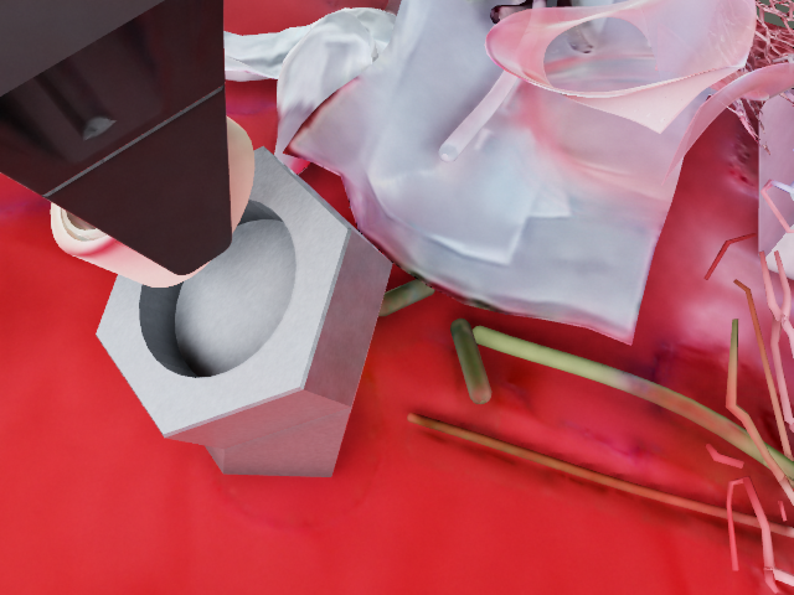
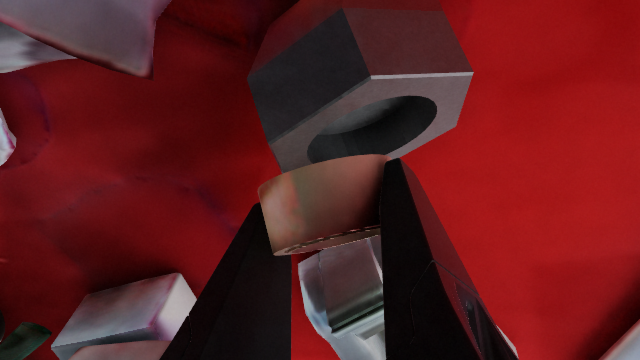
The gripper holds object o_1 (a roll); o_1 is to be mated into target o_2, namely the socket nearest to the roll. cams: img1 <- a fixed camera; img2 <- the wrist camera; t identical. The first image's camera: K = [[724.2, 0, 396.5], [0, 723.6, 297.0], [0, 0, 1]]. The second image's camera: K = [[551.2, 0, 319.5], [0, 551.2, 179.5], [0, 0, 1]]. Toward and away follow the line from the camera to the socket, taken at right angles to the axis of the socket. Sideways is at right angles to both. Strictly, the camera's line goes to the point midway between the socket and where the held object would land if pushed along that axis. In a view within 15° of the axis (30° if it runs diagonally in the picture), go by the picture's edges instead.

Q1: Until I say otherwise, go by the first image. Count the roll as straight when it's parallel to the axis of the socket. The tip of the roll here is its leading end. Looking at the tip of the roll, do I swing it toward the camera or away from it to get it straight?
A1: Away
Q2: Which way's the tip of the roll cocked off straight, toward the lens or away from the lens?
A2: Toward
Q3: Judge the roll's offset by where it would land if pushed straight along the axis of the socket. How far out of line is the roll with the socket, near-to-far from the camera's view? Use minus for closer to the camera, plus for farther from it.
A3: +10.7 mm
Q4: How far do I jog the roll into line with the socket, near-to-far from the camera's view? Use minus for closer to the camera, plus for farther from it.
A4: -10.7 mm
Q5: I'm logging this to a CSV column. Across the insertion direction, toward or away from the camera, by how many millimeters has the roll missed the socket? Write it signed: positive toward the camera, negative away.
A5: -10.7
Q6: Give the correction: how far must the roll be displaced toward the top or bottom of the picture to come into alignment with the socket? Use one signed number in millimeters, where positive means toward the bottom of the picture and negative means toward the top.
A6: +11.6 mm
